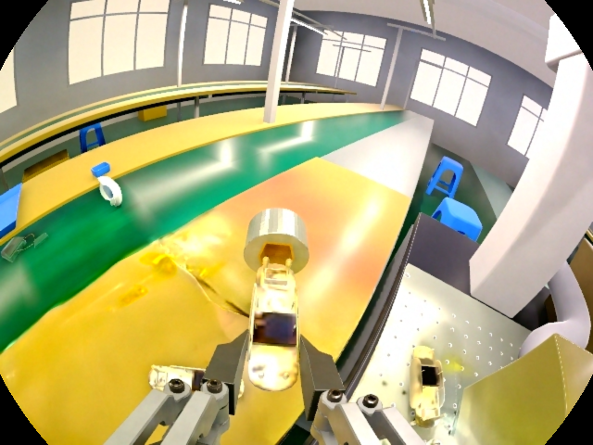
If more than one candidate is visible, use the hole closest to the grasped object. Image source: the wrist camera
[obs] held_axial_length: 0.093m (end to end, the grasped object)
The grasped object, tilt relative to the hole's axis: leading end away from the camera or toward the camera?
Toward

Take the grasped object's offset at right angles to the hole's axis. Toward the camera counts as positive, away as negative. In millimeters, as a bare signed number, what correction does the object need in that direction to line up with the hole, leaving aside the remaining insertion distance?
-22.0

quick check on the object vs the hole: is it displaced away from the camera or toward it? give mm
toward the camera, 22.0 mm
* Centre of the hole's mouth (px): (276, 257)
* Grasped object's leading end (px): (276, 264)
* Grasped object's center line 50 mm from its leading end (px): (274, 324)
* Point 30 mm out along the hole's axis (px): (275, 284)
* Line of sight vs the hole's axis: 46.9 degrees
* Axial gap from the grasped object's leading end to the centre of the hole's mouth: 27.5 mm
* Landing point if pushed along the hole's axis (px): (276, 240)
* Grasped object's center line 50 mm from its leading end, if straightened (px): (274, 323)
